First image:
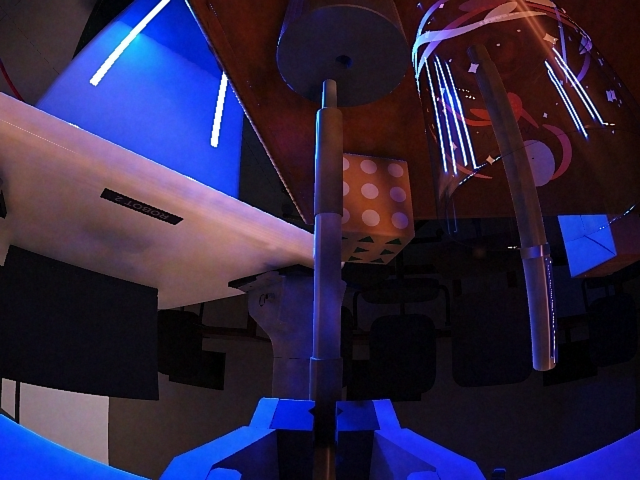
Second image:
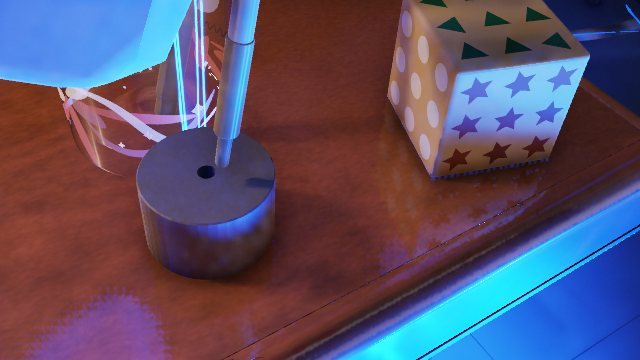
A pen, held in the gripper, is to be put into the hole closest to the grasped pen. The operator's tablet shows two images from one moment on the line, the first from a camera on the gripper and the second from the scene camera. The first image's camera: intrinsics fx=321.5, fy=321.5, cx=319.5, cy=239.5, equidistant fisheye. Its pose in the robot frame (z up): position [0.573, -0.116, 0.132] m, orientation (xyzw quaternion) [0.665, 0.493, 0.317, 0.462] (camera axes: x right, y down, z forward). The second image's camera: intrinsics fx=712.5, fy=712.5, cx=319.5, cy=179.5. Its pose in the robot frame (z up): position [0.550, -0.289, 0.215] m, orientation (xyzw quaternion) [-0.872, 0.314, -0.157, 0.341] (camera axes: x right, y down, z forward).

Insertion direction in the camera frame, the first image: [0.03, -0.93, 0.37]
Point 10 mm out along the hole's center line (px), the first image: (343, 78)

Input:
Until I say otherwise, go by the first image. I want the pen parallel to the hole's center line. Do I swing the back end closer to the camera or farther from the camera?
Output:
Closer

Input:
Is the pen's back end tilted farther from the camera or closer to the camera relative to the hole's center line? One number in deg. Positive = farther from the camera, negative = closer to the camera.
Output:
9

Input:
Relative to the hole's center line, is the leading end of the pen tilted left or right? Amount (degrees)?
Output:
0°
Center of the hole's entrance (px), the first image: (343, 62)
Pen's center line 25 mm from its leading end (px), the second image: (230, 106)
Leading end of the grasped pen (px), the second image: (221, 163)
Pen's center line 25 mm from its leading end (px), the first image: (329, 140)
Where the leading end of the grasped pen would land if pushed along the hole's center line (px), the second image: (222, 178)
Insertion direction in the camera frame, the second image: [-0.06, 0.69, 0.72]
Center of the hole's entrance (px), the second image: (206, 172)
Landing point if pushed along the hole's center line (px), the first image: (330, 70)

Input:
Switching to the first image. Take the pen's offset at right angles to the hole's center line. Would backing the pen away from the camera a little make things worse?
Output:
Yes

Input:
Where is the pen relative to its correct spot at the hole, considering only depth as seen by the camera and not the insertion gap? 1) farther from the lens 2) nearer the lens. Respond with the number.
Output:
1
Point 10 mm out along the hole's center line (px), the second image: (204, 151)
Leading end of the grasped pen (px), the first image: (329, 82)
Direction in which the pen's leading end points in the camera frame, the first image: [0.02, -0.98, 0.22]
